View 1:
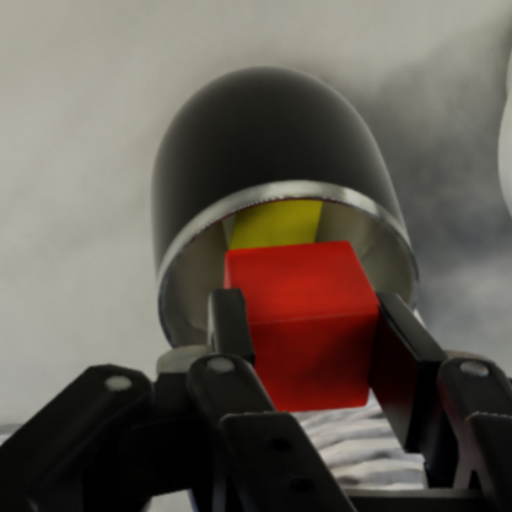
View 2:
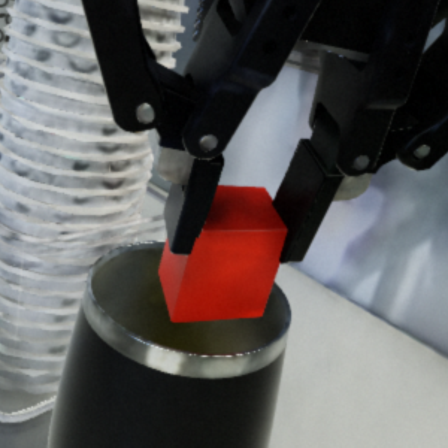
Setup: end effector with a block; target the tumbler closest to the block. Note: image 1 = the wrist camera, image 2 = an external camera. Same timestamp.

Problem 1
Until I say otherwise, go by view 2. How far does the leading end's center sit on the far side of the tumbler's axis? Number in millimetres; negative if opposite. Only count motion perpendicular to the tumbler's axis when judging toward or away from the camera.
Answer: -9.2

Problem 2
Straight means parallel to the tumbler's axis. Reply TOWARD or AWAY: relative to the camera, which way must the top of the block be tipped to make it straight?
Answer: AWAY

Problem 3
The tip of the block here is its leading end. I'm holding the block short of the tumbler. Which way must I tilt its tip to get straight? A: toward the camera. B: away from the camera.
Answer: A

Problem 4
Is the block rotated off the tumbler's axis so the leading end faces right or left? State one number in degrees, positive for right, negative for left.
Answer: -1.3

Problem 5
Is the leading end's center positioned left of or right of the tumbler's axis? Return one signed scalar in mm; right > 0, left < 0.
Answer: 7.1

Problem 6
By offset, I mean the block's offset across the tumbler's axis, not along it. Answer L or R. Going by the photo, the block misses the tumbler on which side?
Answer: R
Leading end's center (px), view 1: [283, 285]
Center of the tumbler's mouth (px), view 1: [287, 304]
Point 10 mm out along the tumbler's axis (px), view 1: [292, 326]
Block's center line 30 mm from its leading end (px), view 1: [298, 354]
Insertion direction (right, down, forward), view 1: [-0.02, -0.58, 0.82]
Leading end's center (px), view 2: [208, 294]
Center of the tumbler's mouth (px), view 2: [190, 288]
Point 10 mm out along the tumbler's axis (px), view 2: [195, 265]
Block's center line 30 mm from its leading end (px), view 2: [226, 221]
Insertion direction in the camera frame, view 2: [-0.20, 0.96, 0.21]
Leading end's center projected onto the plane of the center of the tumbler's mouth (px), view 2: [205, 306]
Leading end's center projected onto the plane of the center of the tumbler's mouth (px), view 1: [281, 275]

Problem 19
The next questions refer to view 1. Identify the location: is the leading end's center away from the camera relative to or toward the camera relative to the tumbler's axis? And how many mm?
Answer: Toward, 11.6 mm

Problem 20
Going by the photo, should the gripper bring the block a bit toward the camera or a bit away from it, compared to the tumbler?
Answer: A bit away from the camera, 11.6 mm.
